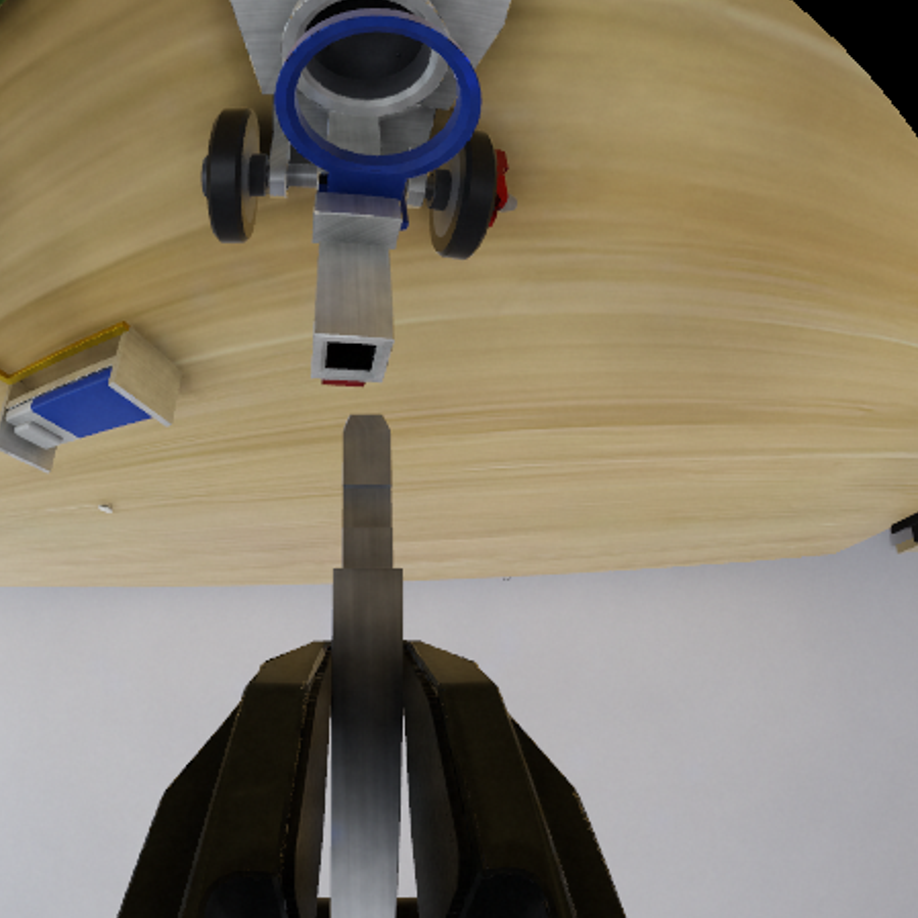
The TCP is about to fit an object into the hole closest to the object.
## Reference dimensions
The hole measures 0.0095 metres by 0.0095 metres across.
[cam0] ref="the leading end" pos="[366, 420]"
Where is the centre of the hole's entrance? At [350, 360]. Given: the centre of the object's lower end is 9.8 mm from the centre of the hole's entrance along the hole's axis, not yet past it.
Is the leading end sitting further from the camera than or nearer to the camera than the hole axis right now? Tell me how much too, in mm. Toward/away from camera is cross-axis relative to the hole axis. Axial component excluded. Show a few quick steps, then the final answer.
Leading end at [366, 420], hole at [350, 360]
Gap along the axis ≈ 9.8 mm
Pushed straight in, it lands at [365, 379]
Its miss has a component of 18.8 px further from the camera
Scale that way ≈ 2.78 px/mm
Offset = 18.8 / 2.78 = 6.8 mm
Answer: Further, 6.8 mm
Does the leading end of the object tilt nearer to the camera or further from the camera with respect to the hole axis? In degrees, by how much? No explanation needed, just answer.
Nearer, 3°
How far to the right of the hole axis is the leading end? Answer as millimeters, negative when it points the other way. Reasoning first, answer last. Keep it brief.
Leading end at [366, 420], hole at [350, 360]
Gap along the axis ≈ 9.8 mm
Pushed straight in, it lands at [365, 379]
Its miss has a component of 15.5 px to the right
Scale that way ≈ 4.98 px/mm
Offset = 15.5 / 4.98 = 3.1 mm
Answer: 3.1
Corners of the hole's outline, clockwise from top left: [325, 343], [380, 346], [372, 376], [322, 373]
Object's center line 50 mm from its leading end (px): [366, 681]
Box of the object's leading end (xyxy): [347, 412, 385, 427]
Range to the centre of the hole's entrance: 9.7 cm
